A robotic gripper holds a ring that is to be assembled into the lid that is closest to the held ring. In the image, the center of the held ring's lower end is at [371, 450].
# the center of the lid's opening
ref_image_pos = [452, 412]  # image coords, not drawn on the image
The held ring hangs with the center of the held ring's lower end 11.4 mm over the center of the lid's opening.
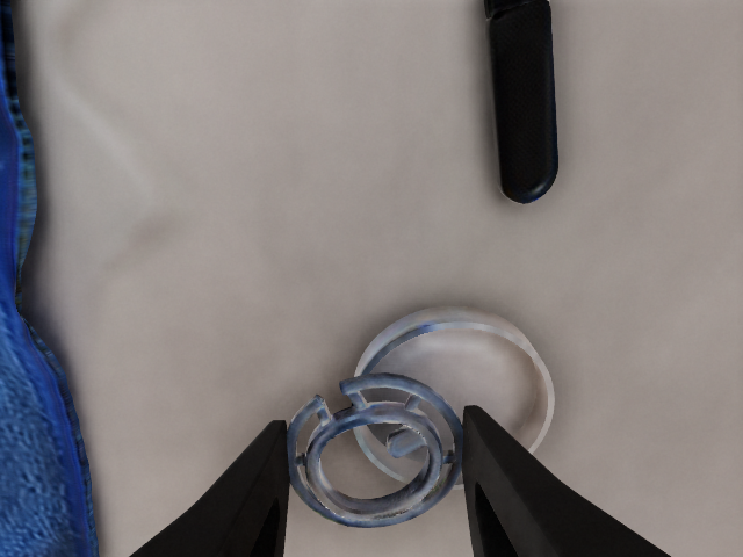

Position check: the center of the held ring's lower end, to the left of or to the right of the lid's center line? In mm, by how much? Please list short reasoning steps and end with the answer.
Leading end at [371, 450], lid at [452, 412]
Gap along the axis ≈ 11.4 mm
Pushed straight in, it lands at [370, 416]
Its miss has a component of 81.8 px to the left
Scale that way ≈ 4.28 px/mm
Offset = 81.8 / 4.28 = 19.1 mm
Final answer: Left, 19.1 mm
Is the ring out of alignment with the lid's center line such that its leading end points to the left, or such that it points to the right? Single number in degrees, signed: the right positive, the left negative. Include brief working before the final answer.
Leading end at [371, 450]
10 mm back along its center line: [372, 484]
If it were straight, that would be at [372, 485]
The difference has a component of 0.1 px to the left
At about 5.08 px/mm, that's 0.1 / 5.08 = 0.0 mm
Its back end leans asin(0.0 / 10) = 0° that way
Final answer: 0
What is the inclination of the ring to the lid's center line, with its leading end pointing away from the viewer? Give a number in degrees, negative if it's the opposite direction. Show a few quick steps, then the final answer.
Leading end at [371, 450]
10 mm back along its center line: [372, 484]
If it were straight, that would be at [372, 485]
The difference has a component of 0.5 px toward the viewer
At about 3.94 px/mm, that's 0.5 / 3.94 = 0.1 mm
Its back end leans asin(0.1 / 10) = 1° that way, so its leading end points away from the viewer
Final answer: 1
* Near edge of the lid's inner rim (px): [443, 328]
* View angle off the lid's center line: 38°
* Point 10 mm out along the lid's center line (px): [460, 440]
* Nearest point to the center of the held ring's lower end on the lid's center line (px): [461, 445]
